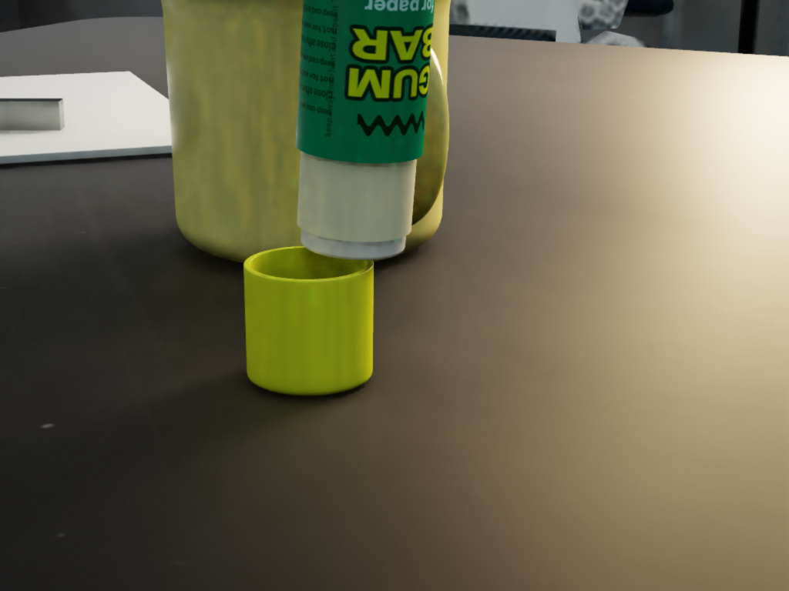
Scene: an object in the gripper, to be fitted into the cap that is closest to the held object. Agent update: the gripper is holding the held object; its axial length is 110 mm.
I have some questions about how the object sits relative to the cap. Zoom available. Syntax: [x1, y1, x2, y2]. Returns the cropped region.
[140, 0, 520, 380]
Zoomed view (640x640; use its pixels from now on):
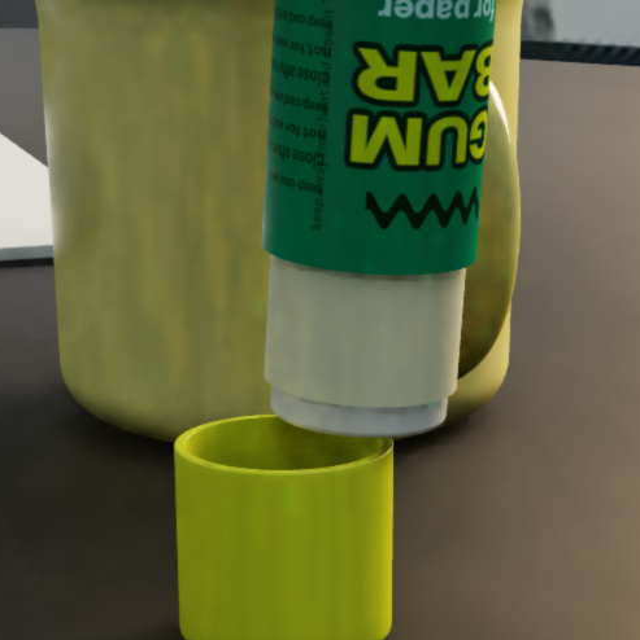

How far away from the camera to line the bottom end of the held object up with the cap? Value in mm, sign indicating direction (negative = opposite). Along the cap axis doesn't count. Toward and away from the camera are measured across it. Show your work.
Lower end at [358, 414], cap at [283, 442]
Gap along the axis ≈ 3.2 mm
Pushed straight in, it lands at [358, 436]
Its miss has a component of 5.8 px farther from the camera
Scale that way ≈ 1.91 px/mm
Offset = 5.8 / 1.91 = 3.0 mm
=> -3.0

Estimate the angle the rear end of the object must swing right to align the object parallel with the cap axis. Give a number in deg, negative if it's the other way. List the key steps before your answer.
Lower end at [358, 414]
50 mm back along its center line: [381, 58]
If it were straight, that would be at [357, 57]
The difference has a component of 23.9 px right
At about 7.42 px/mm, that's 23.9 / 7.42 = 3.2 mm
Its rear end leans asin(3.2 / 50) = 4° that way, so its lower end points left
=> -4

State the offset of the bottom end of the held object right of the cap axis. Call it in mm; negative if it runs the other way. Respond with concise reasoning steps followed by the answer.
Lower end at [358, 414], cap at [283, 442]
Gap along the axis ≈ 3.2 mm
Pushed straight in, it lands at [358, 436]
Its miss has a component of 74.3 px right
Scale that way ≈ 7.12 px/mm
Offset = 74.3 / 7.12 = 10.4 mm
=> 10.4

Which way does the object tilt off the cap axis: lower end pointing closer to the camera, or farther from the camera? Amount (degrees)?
farther, 1 degree
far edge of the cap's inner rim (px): [285, 416]
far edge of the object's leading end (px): [356, 390]
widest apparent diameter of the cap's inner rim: 196 px
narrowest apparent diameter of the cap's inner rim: 53 px
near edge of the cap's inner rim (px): [282, 470]
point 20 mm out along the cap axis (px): [282, 302]
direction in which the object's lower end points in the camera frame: [-0.07, 0.95, 0.31]
